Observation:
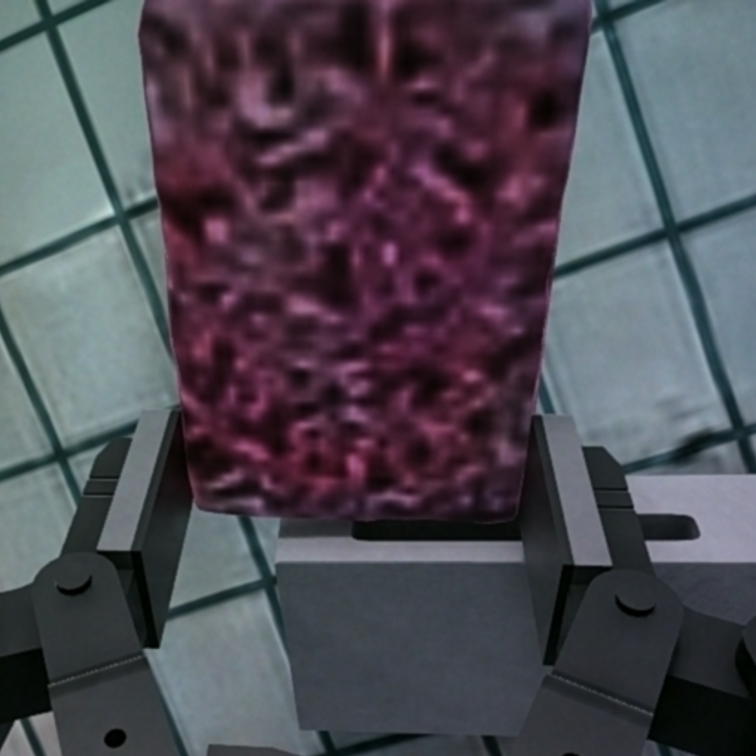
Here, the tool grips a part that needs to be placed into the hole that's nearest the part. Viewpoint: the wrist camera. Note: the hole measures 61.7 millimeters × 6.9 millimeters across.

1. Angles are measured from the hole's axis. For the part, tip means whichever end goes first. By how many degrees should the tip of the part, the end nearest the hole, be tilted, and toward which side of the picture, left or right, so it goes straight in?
3° to the right
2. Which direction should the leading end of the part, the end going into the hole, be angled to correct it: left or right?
right
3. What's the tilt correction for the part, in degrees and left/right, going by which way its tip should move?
3° right
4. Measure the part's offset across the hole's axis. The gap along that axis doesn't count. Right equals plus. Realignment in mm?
29.9 mm
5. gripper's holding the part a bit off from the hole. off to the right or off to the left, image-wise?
to the left
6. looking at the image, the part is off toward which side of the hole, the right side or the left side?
the left side
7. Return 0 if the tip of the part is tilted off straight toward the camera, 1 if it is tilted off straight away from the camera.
0
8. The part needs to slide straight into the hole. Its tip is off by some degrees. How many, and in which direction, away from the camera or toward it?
5 degrees, toward the camera.
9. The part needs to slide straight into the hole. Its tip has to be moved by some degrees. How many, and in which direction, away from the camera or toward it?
5 degrees, away from the camera.
